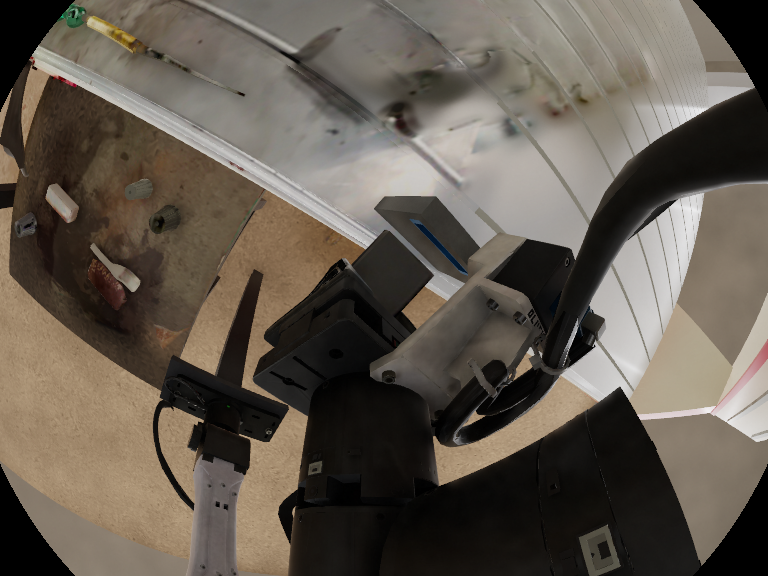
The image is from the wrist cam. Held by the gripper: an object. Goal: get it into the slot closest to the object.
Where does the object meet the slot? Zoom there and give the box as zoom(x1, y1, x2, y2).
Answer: zoom(340, 160, 500, 320)
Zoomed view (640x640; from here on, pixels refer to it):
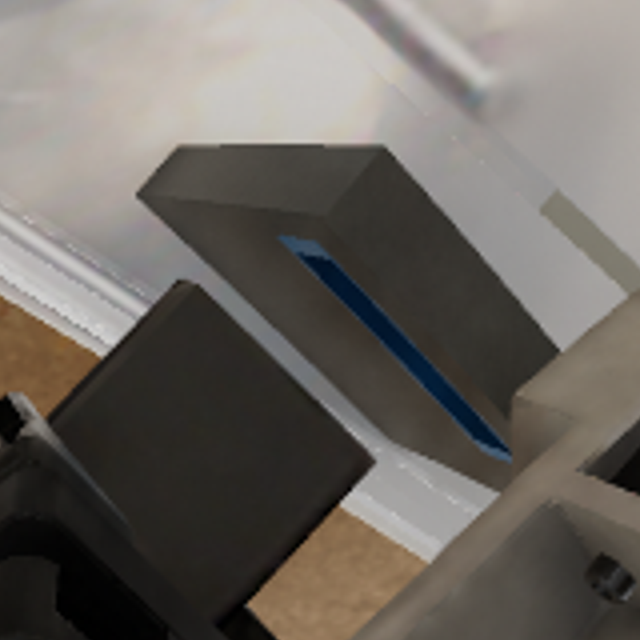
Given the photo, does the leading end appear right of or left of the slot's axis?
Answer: left
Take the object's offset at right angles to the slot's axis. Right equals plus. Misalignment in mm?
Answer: -16.7 mm
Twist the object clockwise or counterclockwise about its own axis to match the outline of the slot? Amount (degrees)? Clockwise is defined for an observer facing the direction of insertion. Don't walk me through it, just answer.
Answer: 0°
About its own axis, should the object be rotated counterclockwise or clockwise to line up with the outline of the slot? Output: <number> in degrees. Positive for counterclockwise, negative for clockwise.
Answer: 0
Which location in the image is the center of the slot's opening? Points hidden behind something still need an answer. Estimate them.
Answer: x=409, y=357
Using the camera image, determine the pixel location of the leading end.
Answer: x=282, y=371
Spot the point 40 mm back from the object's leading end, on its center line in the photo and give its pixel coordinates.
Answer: x=143, y=533
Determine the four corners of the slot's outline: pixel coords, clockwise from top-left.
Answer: x=294, y=252, x=331, y=259, x=515, y=457, x=473, y=439
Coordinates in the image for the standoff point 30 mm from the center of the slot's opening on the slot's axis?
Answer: x=310, y=478
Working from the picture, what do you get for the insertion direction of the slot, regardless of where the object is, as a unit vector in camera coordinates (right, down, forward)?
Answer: [0.64, -0.77, -0.01]
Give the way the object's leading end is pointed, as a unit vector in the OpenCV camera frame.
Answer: [0.65, -0.76, -0.01]
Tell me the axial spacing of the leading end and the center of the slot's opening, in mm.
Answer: 17.8 mm
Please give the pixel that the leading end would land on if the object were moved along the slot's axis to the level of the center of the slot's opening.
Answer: x=341, y=300
